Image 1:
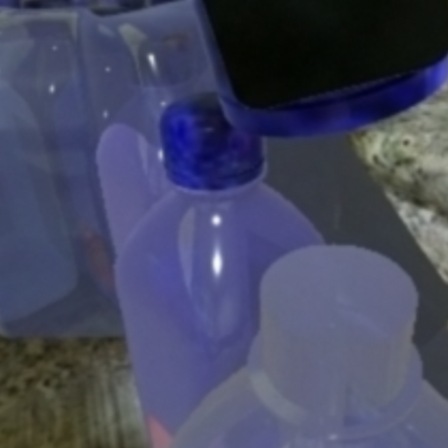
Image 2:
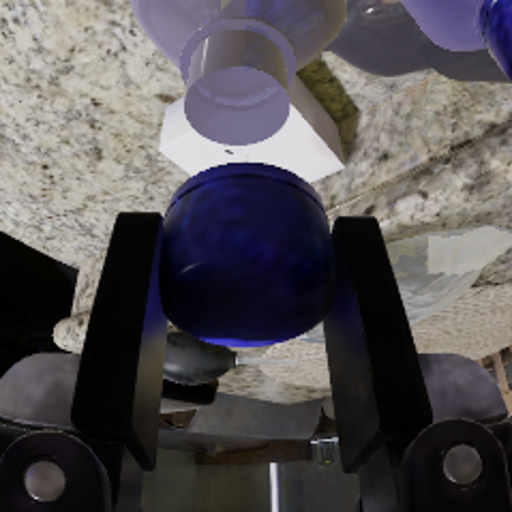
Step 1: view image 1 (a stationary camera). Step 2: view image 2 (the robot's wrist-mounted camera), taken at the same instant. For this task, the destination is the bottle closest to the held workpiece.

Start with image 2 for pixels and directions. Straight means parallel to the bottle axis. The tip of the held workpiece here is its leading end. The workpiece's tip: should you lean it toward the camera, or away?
toward

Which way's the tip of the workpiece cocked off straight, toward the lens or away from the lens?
Away

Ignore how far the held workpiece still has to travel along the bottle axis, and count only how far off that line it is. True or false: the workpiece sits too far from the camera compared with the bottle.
False

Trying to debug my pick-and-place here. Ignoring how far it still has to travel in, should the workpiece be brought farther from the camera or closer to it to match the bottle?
Farther

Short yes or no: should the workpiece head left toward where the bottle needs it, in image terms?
Yes

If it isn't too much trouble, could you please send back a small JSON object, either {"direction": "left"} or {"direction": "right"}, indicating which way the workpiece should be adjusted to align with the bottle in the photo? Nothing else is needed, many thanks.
{"direction": "left"}

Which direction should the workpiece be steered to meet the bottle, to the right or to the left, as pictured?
It should be steered to the left.
